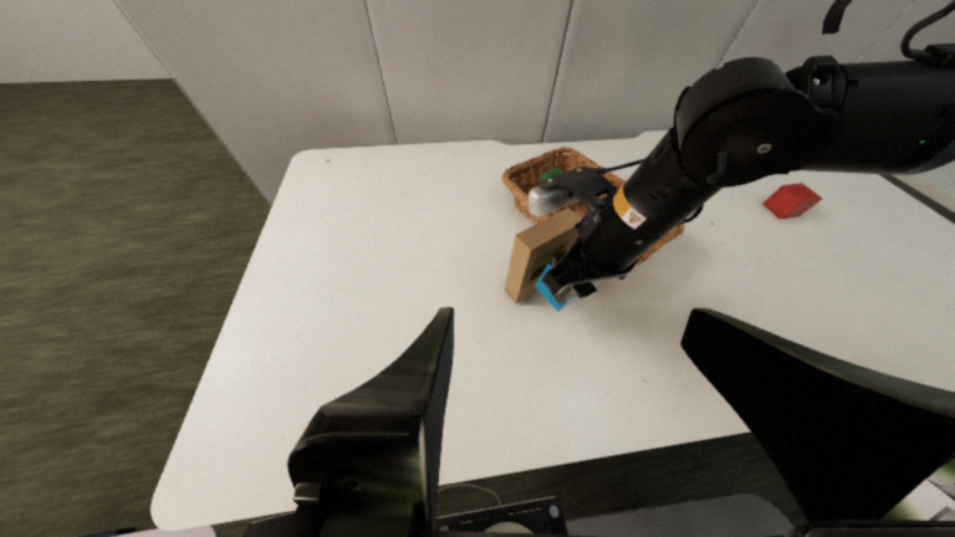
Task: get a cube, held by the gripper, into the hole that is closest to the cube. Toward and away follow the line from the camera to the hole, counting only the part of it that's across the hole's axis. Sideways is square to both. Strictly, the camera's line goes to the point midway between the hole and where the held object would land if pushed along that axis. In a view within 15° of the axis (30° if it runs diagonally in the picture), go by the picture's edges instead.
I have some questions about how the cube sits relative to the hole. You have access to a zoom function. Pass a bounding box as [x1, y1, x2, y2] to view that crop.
[510, 200, 640, 330]
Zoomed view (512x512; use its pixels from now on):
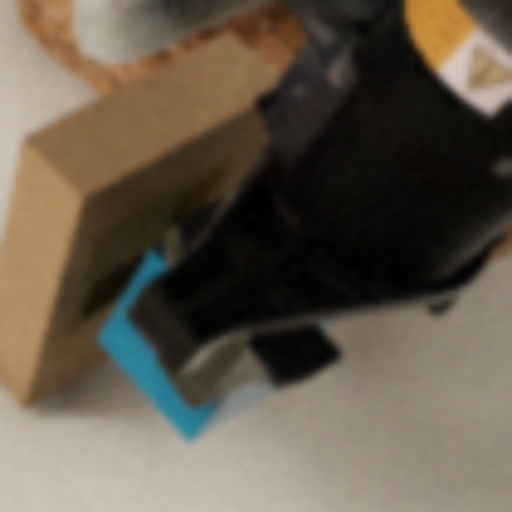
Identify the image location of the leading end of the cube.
(168, 274)
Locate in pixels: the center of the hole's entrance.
(146, 250)
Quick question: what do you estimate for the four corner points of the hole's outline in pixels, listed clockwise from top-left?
(106, 238), (219, 173), (181, 261), (78, 323)
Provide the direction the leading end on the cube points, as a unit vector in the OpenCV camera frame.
[-0.56, -0.70, 0.45]
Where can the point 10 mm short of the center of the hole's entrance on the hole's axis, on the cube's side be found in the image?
(165, 269)
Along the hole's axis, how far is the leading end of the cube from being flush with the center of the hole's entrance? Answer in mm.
13.5 mm
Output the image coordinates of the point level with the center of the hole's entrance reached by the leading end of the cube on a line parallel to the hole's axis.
(142, 248)
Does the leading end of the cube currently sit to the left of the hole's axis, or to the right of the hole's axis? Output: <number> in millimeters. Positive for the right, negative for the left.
-0.4
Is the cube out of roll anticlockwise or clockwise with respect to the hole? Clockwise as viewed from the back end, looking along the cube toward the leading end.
Clockwise
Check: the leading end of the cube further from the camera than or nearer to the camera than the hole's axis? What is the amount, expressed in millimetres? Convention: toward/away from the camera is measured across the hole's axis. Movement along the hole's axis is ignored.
Hard to tell from this view: somewhere between 20.0 mm nearer and 2.0 mm further. I'd look again from closer, or from another side.
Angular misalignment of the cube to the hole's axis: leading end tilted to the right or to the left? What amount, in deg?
Right, 1 degree
